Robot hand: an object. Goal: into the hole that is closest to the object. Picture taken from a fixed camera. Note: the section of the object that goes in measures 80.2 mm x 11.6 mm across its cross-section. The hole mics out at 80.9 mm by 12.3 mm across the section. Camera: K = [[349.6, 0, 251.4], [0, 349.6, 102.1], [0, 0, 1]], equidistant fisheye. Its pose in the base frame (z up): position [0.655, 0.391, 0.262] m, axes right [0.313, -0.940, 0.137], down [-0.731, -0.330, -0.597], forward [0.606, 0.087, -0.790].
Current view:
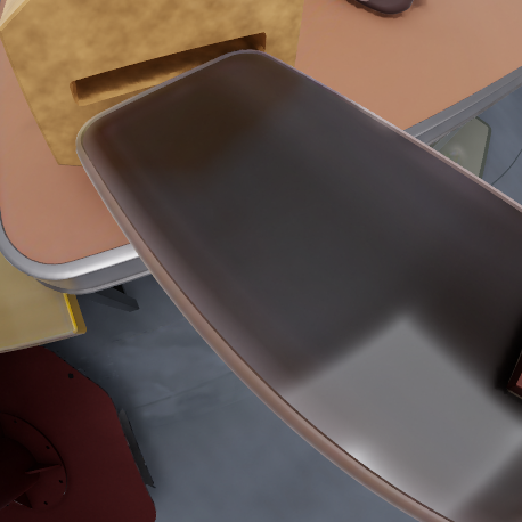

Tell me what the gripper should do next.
Swing the object's tail end 15° left, pivoting on its leading end. Shift the object 6 mm right and 1 mm closer to the camera. Then slide it straight in.

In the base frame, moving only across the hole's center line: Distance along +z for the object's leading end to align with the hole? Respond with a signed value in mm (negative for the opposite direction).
3

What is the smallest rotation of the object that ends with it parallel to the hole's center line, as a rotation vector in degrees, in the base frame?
[1, -5, -14]

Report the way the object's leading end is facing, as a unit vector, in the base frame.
[0.49, 0.83, -0.28]
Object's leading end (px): [167, 90]
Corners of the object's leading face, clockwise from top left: [83, 118], [236, 46], [236, 69], [92, 142]
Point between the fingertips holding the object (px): [508, 353]
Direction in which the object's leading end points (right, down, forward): [-0.66, -0.46, 0.59]
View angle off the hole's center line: 38°
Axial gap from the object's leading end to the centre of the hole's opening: 10 mm
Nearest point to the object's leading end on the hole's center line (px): [181, 81]
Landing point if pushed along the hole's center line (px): [160, 76]
